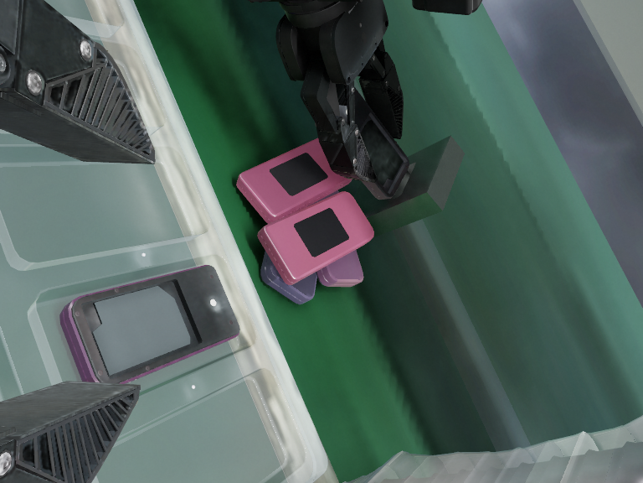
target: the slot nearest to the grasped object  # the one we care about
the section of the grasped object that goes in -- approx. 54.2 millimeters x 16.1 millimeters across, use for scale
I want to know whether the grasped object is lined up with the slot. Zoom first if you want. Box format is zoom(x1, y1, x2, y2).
zoom(290, 90, 480, 280)
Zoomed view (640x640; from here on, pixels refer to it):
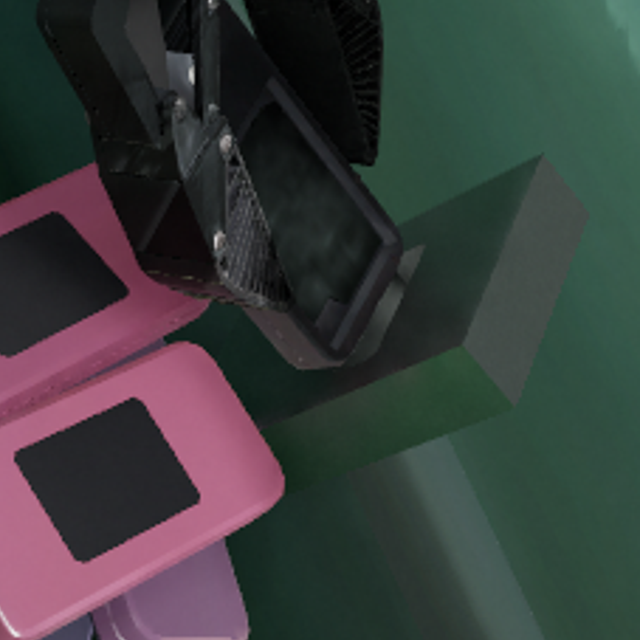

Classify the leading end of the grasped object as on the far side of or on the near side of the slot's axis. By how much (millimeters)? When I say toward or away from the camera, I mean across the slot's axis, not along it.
Can't tell exactly from this view: probably between 9 mm to the near side and 1 mm to the far side. I'd look again from closer, or from another side.

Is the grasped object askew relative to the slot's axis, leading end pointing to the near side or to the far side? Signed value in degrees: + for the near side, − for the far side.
-10.3

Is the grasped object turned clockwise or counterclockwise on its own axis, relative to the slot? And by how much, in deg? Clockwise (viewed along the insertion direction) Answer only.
12.0° clockwise

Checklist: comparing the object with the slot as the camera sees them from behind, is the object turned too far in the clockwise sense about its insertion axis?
Yes

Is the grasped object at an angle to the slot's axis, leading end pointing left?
yes

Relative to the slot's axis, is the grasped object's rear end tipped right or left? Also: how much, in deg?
1.9° right
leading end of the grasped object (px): (359, 314)
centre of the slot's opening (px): (380, 306)
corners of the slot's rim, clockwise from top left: (386, 261), (428, 240), (374, 356), (330, 375)
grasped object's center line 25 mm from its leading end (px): (313, 256)
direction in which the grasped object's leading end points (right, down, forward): [0.60, 0.61, 0.51]
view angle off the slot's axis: 68.9°
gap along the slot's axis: 4 mm
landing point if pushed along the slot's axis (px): (368, 323)
